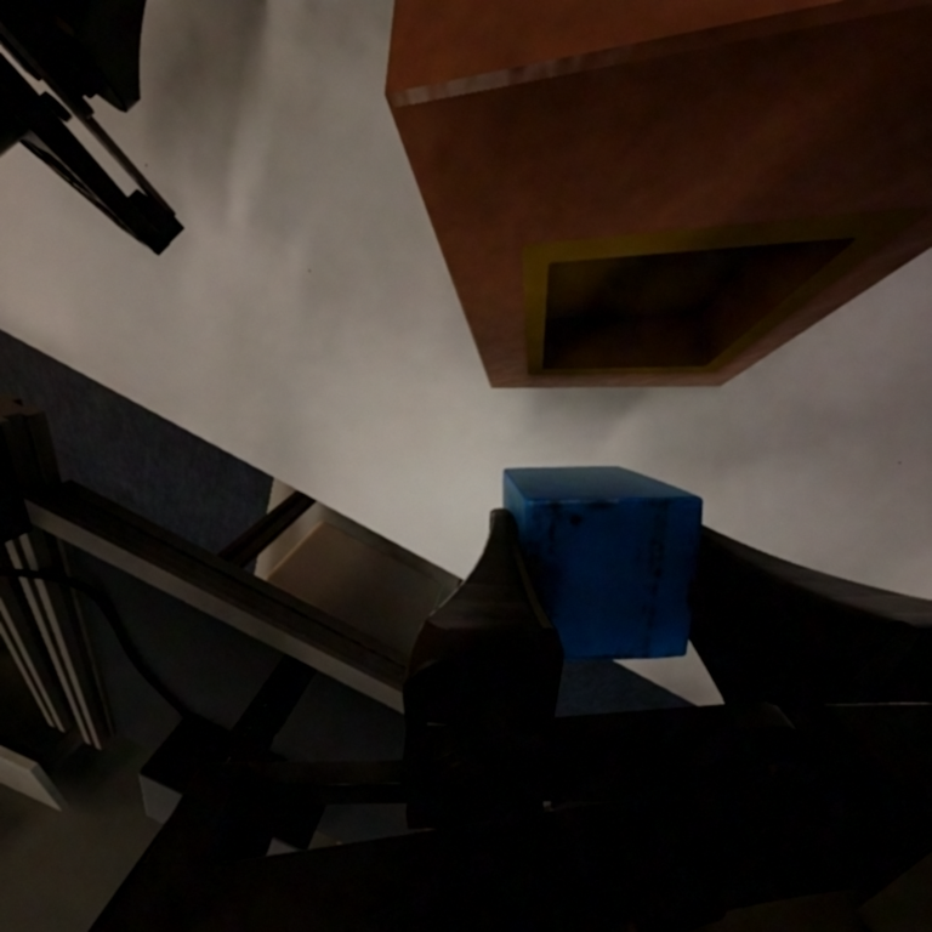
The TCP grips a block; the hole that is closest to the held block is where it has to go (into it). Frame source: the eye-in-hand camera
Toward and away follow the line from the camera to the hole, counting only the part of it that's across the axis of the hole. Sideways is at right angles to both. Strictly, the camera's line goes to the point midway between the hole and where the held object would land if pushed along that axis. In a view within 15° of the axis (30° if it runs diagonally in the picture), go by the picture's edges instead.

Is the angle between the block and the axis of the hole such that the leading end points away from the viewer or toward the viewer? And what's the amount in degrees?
toward, 17°
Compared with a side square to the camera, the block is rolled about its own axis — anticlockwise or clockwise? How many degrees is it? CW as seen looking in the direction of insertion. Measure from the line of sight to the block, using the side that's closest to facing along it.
clockwise, 21°
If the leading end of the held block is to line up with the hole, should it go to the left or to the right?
right
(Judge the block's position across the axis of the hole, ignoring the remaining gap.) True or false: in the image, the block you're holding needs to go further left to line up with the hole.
False
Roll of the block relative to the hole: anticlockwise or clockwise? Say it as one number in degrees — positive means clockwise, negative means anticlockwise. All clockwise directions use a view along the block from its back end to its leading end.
+13
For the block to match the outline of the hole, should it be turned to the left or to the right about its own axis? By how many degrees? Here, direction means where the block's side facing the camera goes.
left, 13°
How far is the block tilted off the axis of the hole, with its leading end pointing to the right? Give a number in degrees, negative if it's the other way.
+2
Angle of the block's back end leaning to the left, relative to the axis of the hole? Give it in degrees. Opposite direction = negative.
+2
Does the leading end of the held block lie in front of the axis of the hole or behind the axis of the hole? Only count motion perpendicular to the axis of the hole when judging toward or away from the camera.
behind
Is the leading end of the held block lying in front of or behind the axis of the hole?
behind
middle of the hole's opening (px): (645, 326)
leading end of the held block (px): (583, 478)
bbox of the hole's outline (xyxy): [542, 237, 860, 369]
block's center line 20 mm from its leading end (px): (580, 533)
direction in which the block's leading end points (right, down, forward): [-0.02, -0.99, -0.17]
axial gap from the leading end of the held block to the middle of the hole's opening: 39 mm
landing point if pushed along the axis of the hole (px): (585, 369)
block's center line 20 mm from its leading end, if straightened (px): (581, 537)
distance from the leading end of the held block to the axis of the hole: 30 mm
